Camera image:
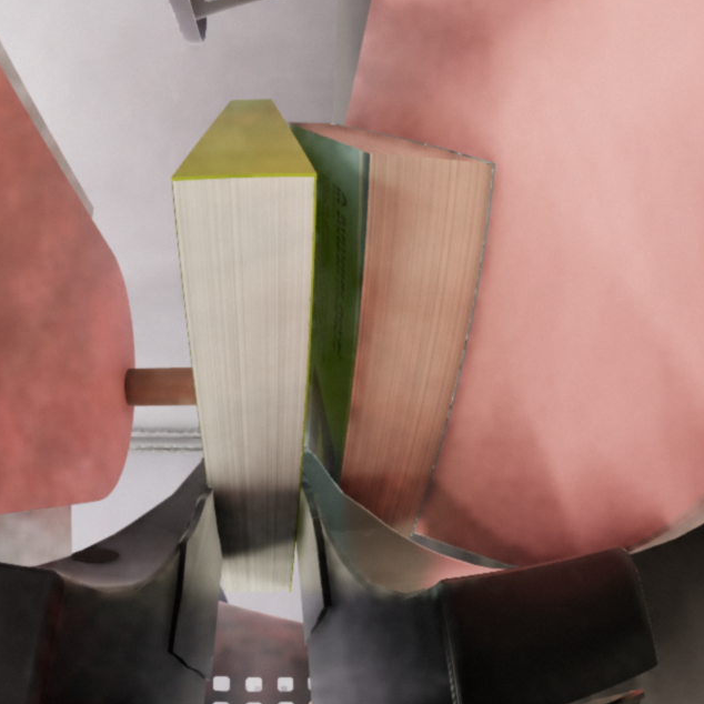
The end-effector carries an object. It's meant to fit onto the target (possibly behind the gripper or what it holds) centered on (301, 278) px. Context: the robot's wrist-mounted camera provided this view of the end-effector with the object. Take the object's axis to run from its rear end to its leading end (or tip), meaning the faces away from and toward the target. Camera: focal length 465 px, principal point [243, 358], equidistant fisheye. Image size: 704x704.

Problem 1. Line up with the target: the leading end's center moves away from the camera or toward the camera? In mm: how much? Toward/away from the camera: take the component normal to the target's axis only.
Hard to tell from this view: somewhere between 1.0 mm toward and 18.0 mm away. I'd look again from closer, or from another side.

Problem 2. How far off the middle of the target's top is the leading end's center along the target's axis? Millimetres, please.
8.7 mm

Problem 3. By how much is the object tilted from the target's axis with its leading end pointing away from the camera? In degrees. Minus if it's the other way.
-1

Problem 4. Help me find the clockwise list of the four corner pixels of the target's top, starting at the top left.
[283, 121], [365, 151], [320, 580], [284, 312]

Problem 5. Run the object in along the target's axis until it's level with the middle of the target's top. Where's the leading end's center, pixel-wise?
[303, 277]

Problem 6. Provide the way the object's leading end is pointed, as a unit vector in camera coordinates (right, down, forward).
[1.00, -0.02, -0.04]

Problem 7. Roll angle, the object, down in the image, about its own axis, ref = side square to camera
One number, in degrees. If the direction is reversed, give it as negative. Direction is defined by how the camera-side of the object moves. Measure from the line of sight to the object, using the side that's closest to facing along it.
25

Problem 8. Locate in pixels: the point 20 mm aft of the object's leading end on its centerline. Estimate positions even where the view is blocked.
[232, 278]

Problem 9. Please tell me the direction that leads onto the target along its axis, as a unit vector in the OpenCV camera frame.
[1.00, -0.02, -0.03]

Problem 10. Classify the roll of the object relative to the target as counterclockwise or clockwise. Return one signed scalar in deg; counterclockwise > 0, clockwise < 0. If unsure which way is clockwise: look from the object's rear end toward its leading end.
-5

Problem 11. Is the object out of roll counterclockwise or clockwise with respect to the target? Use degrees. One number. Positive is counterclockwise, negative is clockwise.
-5

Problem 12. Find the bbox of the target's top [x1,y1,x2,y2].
[283, 121, 365, 580]

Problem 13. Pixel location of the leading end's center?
[282, 277]

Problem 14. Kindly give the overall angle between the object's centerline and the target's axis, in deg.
1°
